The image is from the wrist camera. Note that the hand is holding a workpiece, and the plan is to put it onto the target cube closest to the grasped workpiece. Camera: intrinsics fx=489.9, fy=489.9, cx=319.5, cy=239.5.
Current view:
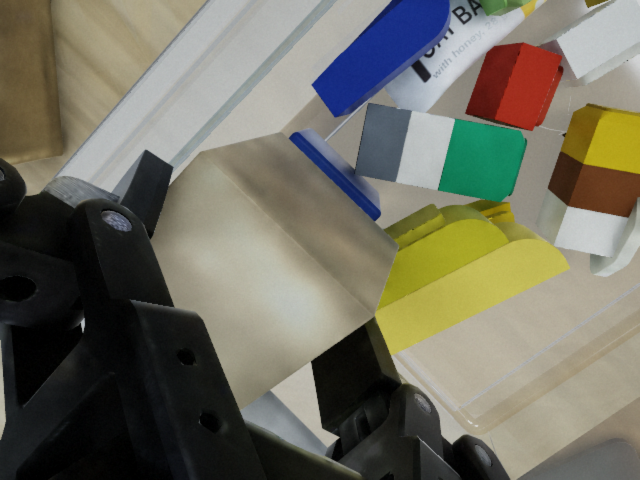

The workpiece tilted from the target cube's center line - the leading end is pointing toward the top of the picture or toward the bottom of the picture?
up
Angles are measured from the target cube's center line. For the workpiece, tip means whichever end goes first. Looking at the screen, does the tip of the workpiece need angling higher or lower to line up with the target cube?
Lower
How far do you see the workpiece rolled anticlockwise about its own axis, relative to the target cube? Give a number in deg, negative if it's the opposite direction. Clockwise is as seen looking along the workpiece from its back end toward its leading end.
-4.2
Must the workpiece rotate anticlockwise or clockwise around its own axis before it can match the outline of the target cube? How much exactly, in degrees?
anticlockwise, 4.2°
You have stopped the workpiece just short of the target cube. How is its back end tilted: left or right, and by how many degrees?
Left, 8.9°
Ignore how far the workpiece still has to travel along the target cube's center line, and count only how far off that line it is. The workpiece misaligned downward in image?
No
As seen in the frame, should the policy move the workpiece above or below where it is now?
Below
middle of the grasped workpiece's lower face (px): x=281, y=240
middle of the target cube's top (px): x=299, y=215
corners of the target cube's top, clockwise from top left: x=295, y=130, x=382, y=214, x=302, y=293, x=218, y=216
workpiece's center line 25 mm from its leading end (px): x=253, y=268
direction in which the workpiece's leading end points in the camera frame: [0.25, -0.32, 0.91]
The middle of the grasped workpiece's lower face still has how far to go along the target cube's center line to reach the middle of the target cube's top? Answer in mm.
Hard to tell when looking along the axis: about 35 to 57 mm. A side view would settle it.
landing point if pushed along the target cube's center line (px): x=302, y=210
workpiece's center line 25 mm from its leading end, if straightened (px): x=266, y=263
